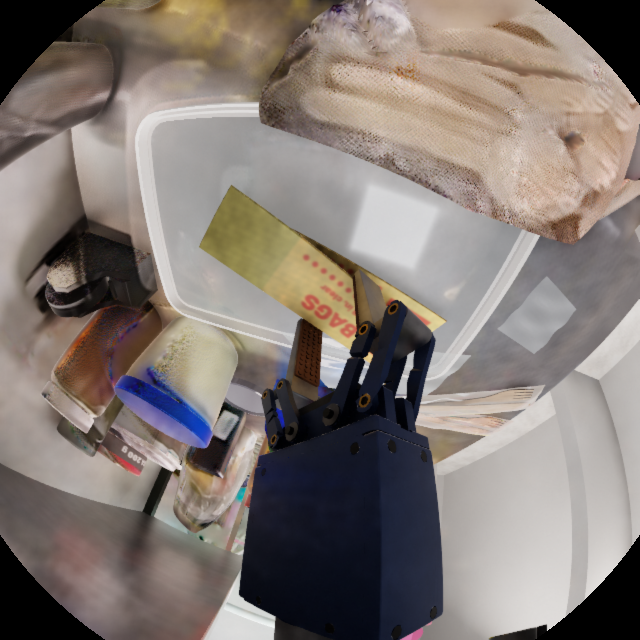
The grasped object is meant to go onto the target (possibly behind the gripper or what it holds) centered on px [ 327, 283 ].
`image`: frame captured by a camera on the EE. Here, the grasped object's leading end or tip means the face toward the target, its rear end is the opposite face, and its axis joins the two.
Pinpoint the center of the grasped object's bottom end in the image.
(324, 297)
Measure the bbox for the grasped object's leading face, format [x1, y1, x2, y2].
[196, 185, 427, 369]
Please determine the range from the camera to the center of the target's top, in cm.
20.2 cm
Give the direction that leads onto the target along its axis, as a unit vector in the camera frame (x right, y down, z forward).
[0.22, -0.68, 0.70]
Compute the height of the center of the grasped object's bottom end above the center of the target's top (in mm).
14.1 mm
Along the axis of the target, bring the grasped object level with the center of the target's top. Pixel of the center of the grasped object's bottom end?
(328, 285)
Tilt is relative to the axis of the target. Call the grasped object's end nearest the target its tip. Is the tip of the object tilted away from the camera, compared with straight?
Yes
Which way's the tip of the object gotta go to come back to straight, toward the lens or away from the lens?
Toward
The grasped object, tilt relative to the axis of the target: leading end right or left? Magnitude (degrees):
Left, 9°
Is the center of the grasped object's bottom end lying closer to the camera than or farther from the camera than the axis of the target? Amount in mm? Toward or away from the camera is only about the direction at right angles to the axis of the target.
Farther, 2.2 mm
